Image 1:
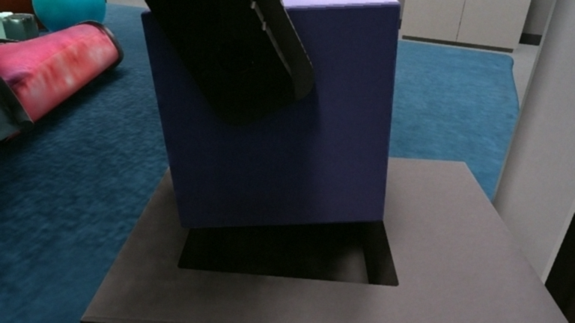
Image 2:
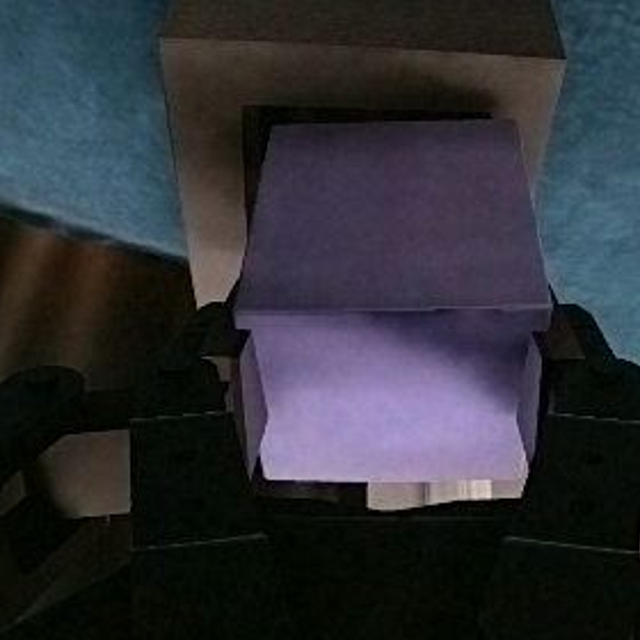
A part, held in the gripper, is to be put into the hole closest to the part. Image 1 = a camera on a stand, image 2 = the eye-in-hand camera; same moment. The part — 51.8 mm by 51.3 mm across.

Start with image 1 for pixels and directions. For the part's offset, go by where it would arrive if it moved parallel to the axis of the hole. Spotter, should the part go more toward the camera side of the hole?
Yes
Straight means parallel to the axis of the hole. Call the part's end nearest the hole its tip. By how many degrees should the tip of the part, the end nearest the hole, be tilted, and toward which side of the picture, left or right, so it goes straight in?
4.8° to the left
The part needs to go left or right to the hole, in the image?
Right
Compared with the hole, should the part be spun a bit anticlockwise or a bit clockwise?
clockwise
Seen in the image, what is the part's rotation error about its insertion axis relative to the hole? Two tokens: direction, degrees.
anticlockwise 4.4
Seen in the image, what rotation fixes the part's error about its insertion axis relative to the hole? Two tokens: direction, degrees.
clockwise 4.4
